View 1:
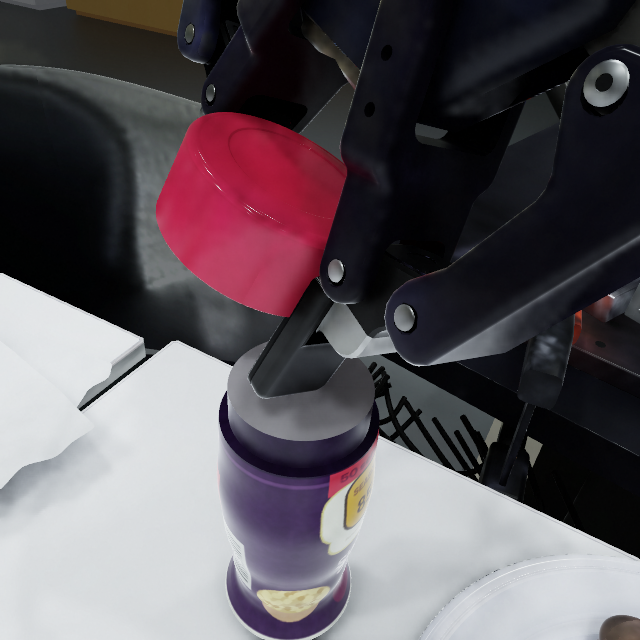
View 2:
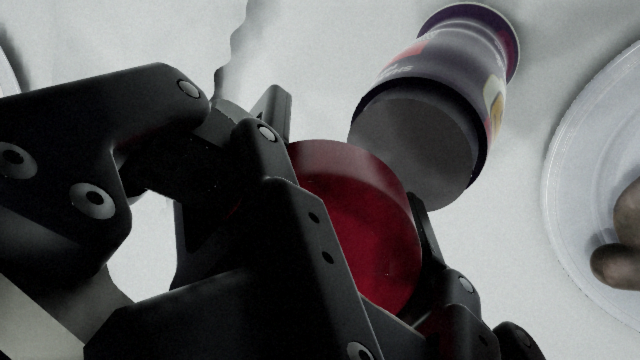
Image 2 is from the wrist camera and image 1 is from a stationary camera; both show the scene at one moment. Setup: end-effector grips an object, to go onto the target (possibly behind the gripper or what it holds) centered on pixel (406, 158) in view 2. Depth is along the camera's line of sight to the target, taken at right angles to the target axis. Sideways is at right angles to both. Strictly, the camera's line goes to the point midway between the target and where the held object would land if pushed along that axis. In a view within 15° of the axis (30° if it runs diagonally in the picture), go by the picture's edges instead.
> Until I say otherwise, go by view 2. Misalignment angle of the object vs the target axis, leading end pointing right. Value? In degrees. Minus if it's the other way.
-19
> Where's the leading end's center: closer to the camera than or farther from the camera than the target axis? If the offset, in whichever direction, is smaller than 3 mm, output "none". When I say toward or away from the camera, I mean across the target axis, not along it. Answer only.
farther
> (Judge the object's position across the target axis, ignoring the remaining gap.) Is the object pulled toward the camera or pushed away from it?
pushed
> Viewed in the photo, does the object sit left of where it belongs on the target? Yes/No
Yes
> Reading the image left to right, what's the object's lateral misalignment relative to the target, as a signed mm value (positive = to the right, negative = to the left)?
-12.1 mm
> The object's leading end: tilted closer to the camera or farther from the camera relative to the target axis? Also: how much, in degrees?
15 degrees farther
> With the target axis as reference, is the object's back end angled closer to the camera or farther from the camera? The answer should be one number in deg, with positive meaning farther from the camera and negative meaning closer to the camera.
-15
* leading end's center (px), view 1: (257, 243)
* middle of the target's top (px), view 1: (301, 383)
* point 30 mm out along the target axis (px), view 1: (307, 298)
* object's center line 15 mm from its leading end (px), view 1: (284, 194)
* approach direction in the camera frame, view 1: [-0.07, 0.79, 0.61]
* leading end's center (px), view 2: (317, 224)
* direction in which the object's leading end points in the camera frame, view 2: [-0.02, -0.46, 0.89]
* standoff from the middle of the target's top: 43.1 mm
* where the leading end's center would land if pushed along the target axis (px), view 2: (367, 152)
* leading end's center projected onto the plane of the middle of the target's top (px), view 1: (257, 373)
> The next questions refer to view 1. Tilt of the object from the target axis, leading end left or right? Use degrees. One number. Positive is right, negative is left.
-24
